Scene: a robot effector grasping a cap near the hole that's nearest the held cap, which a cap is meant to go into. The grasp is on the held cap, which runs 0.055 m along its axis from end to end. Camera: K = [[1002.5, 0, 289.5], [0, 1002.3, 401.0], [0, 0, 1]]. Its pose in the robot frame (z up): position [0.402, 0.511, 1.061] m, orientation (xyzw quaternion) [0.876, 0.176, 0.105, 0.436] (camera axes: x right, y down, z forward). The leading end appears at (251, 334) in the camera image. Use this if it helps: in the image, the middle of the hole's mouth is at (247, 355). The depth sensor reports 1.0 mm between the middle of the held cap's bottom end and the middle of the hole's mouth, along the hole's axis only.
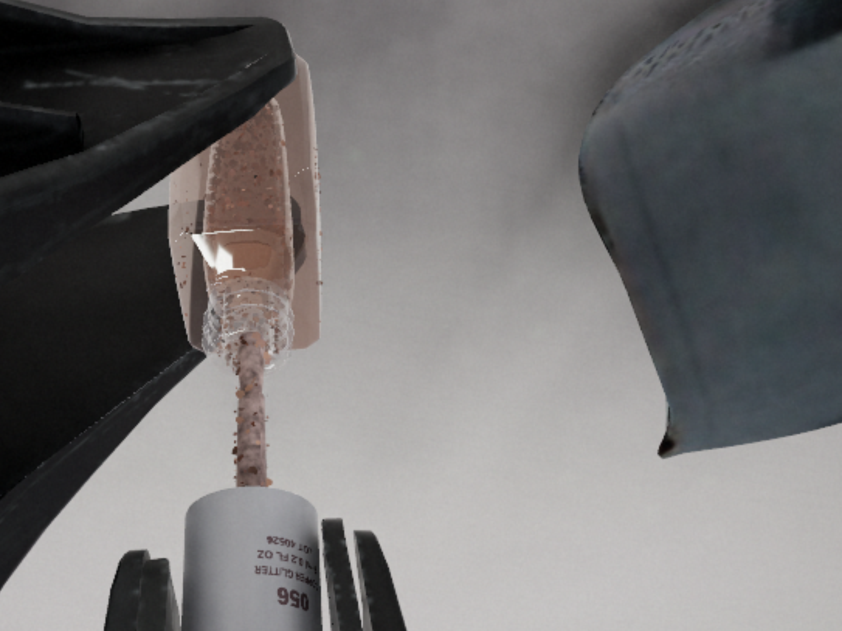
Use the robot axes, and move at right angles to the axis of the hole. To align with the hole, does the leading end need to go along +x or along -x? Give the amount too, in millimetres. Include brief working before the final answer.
Move right ≈ -0.5 mm, along [0.93, 0.38, 0.00]
Move to the far side ≈ 5.4 mm, along [0.38, -0.93, 0.00]
x: -0.5 × 0.93 + 5.4 × 0.38 = 1.6 mm
=> +x, 1.6 mm

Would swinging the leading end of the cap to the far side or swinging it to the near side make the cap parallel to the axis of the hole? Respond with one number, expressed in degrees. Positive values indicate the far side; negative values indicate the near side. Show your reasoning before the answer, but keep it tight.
Leading end at (251, 334)
30 mm back along its center line: (252, 556)
If it were straight, that would be at (254, 548)
The difference has a component of 8.8 px to the far side
At about 4.46 px/mm, that's 8.8 / 4.46 = 2.0 mm
Its back end leans asin(2.0 / 30) = 4° that way, so its leading end points to the near side
=> +4

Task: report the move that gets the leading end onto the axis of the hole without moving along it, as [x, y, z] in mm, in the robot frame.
[1.6, -5.2, 0.0]

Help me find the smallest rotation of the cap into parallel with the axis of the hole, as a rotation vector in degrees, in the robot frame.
[-4, -1, 0]

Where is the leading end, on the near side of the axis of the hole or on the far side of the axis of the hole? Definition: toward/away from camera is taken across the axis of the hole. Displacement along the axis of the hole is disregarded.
Near side

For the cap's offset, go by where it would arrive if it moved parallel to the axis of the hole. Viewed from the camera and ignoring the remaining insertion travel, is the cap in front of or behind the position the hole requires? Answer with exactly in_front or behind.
in_front
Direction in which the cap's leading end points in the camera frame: [-0.02, -0.84, 0.54]
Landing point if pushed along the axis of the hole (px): (251, 328)
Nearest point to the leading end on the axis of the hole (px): (247, 361)
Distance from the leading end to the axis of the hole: 5.5 mm
